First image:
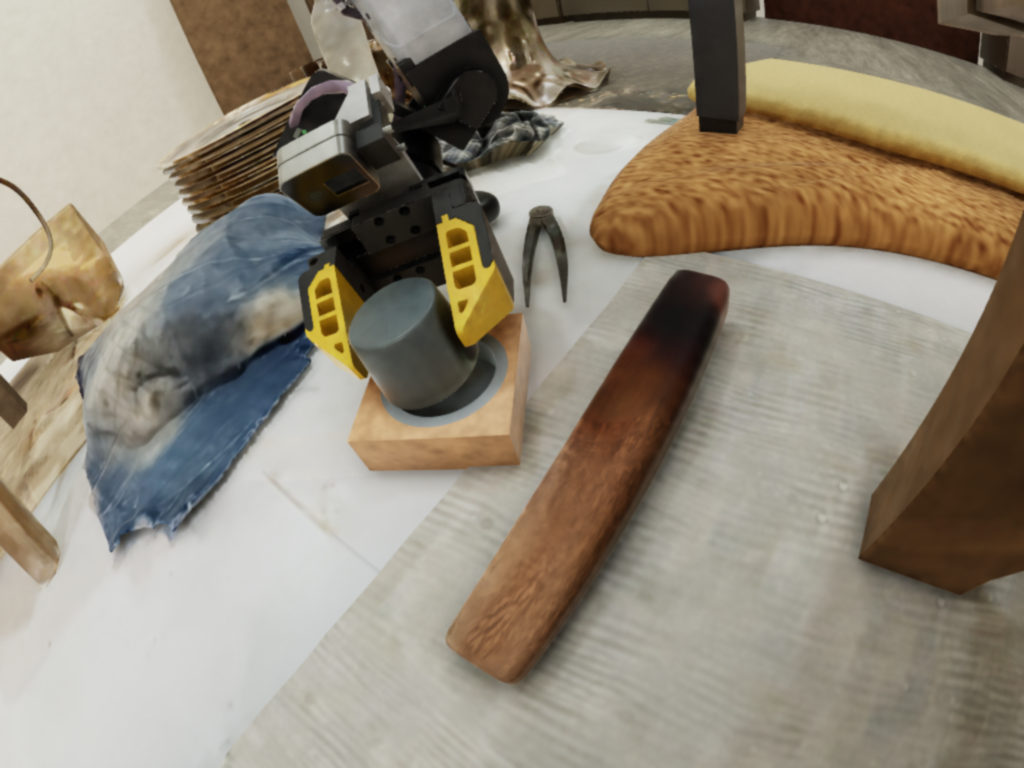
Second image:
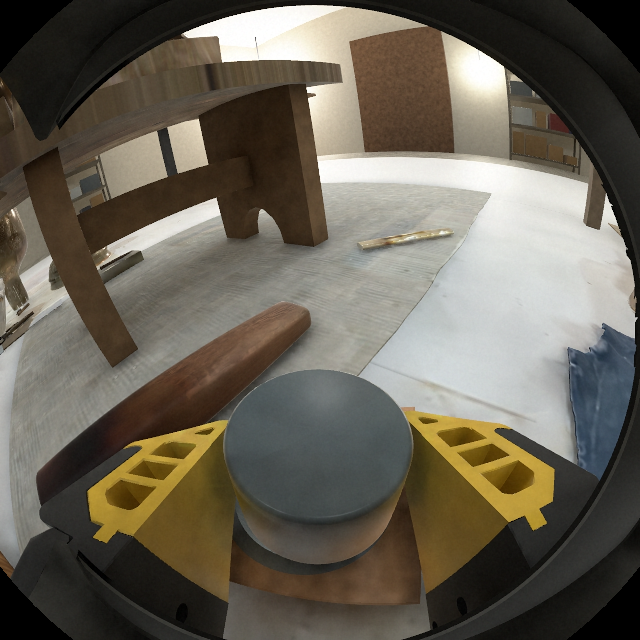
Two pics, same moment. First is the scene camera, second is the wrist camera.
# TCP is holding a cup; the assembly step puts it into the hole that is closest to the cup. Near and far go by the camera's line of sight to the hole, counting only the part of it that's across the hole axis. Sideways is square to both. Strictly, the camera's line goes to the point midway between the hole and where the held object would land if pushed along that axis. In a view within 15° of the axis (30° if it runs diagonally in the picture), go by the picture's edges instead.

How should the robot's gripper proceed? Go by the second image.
Swing the cup's back end 9 degrees to the left, pivoting on its bottom. Move the cup 4 mm to the left and 6 mm away from the viewer. Then slide it straight in.

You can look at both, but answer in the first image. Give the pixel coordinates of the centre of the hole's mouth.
(442, 373)

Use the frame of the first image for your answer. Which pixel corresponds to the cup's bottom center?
(429, 365)

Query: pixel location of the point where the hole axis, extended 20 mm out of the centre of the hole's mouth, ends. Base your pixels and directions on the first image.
(430, 347)

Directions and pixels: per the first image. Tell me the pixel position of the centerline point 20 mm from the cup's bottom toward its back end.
(411, 341)

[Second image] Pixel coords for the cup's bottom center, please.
(317, 491)

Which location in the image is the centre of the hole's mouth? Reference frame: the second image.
(304, 488)

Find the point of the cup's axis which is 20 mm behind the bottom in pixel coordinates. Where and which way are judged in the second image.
(318, 469)

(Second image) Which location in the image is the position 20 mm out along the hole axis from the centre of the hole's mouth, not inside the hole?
(293, 469)

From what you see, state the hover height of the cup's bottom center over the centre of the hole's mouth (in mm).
5

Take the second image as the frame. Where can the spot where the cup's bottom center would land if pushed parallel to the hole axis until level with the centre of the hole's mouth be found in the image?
(319, 494)

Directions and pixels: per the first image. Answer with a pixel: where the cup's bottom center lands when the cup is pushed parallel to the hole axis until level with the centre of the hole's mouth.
(432, 371)

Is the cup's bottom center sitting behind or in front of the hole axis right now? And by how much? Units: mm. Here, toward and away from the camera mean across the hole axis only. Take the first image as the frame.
5 mm behind

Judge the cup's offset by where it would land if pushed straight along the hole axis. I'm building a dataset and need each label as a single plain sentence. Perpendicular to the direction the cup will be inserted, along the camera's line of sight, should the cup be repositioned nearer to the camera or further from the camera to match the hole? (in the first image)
It should be repositioned nearer to the camera.
